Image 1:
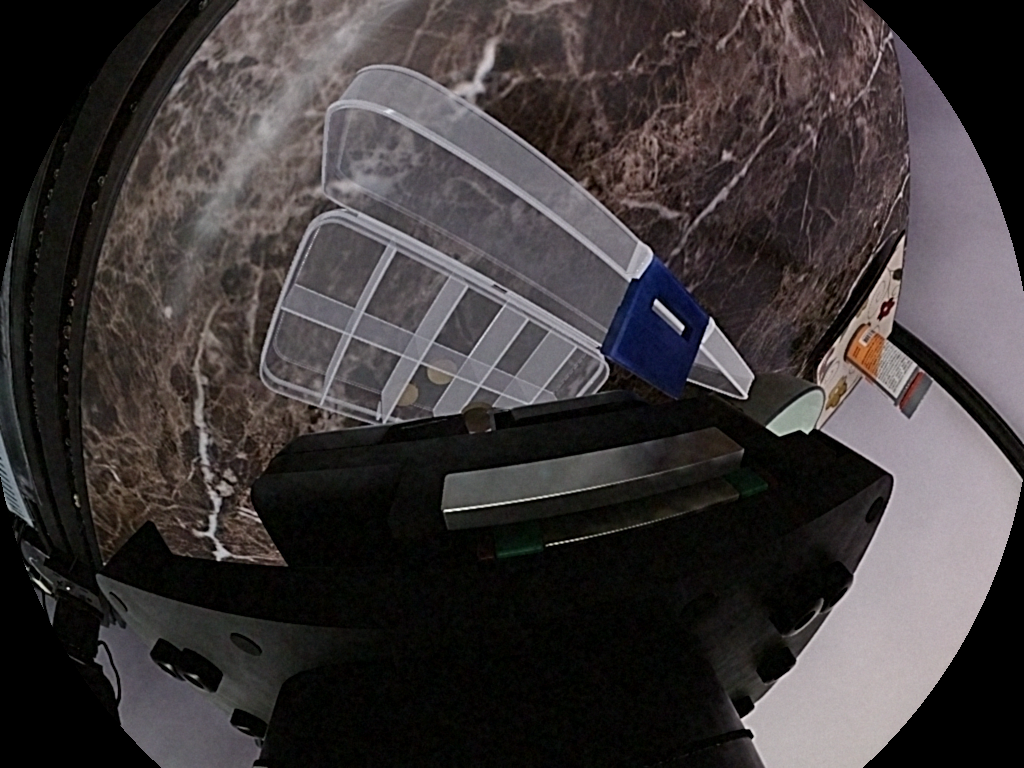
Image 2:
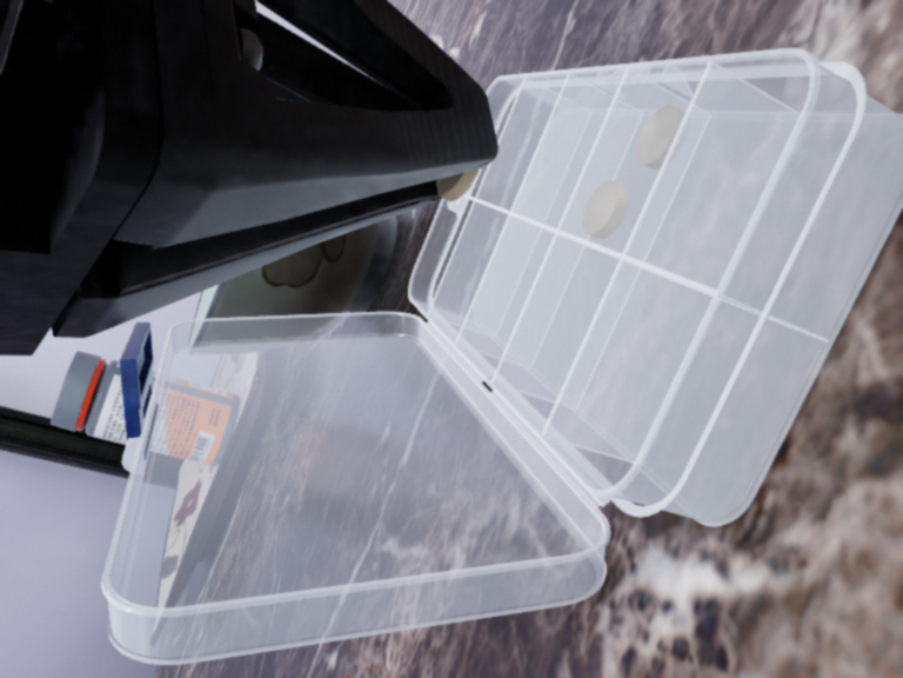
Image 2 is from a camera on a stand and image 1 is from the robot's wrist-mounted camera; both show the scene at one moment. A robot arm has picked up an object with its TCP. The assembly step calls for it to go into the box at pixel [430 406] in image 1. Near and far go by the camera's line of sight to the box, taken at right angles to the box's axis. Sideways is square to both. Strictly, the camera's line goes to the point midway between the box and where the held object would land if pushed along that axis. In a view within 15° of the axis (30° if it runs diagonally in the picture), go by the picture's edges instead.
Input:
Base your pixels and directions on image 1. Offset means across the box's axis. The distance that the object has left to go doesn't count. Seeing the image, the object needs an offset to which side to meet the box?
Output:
The left

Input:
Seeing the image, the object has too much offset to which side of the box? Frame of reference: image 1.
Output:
The right

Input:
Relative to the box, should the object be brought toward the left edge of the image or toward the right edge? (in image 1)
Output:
It should be brought toward the left edge.

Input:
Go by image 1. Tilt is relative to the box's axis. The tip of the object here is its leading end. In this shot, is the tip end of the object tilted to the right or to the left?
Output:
It's tilted to the right.

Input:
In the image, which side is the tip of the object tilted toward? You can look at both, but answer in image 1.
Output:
Right

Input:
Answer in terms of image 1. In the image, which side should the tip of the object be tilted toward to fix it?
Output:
Left

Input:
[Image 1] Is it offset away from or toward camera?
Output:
Toward
